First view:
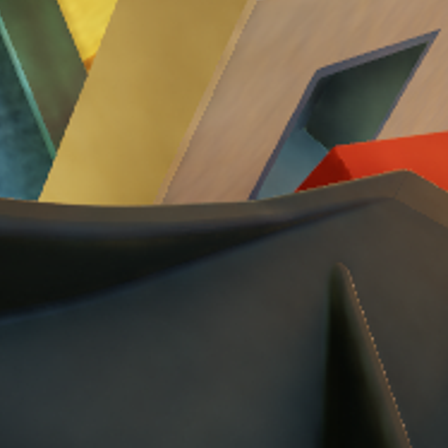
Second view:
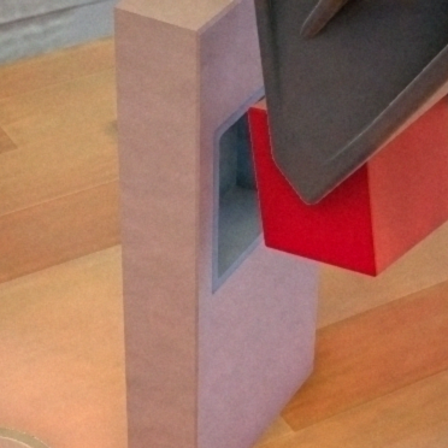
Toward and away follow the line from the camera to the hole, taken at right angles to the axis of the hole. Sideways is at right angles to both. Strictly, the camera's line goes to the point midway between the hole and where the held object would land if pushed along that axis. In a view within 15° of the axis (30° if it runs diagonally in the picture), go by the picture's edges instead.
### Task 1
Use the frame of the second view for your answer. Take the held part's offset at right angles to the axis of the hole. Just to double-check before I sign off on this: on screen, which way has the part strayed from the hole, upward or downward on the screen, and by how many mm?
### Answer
Upward, 6.7 mm
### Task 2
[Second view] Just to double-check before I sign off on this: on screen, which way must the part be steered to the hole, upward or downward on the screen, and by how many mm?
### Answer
Downward, 6.7 mm
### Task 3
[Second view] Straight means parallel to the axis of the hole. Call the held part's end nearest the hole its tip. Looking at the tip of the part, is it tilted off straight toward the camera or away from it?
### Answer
Away
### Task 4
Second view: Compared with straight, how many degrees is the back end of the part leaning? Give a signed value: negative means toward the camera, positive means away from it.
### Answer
-14.6°
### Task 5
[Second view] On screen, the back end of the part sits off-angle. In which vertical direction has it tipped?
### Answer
Up
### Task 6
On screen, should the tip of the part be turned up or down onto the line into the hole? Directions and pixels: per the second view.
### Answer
up
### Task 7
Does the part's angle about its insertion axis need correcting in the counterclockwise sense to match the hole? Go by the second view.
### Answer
Yes.
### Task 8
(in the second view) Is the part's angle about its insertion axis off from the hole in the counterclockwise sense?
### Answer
No.
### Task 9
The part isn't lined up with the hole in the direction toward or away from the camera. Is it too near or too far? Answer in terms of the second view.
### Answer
Too near
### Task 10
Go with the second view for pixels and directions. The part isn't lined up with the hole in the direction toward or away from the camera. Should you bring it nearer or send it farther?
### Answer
Farther
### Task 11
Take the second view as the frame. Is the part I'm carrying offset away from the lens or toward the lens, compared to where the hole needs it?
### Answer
It's offset toward the lens.
